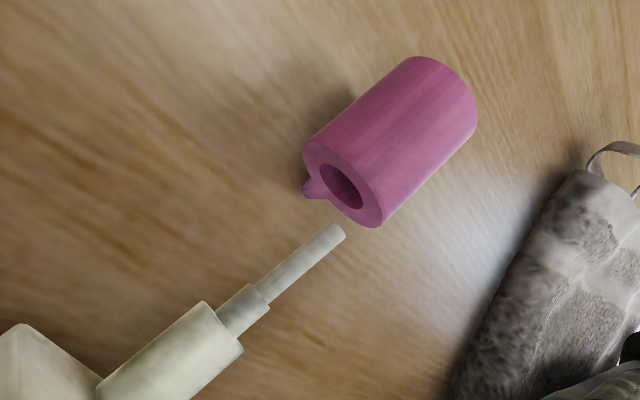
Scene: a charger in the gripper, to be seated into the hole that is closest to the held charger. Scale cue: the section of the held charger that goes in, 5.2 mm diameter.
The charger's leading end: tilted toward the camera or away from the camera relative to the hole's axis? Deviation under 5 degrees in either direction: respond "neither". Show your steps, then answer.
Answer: If it were straight, the charger would be seen about 73° from end-on
It's seen about 74° from end-on
Its tail end leans 74 - 73 = 1° away from the camera, so its leading end points toward the camera
So: neither
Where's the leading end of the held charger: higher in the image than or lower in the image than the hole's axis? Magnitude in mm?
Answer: lower, 5.0 mm
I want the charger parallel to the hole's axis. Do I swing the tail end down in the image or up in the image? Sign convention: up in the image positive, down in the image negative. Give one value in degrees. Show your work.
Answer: Leading end at (338, 229)
30 mm back along its center line: (187, 355)
If it were straight, that would be at (195, 366)
The difference has a component of 13.3 px up in the image
At about 6.87 px/mm, that's 13.3 / 6.87 = 1.9 mm
Its tail end leans asin(1.9 / 30) = 4° that way, so its leading end points down in the image
So: -4
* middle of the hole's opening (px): (340, 186)
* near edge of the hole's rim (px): (348, 178)
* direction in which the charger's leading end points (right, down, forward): [0.75, -0.60, 0.29]
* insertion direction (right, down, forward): [0.70, -0.64, 0.31]
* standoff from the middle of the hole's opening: 5.8 mm
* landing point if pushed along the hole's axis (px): (361, 206)
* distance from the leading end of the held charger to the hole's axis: 5.1 mm
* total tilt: 4 degrees
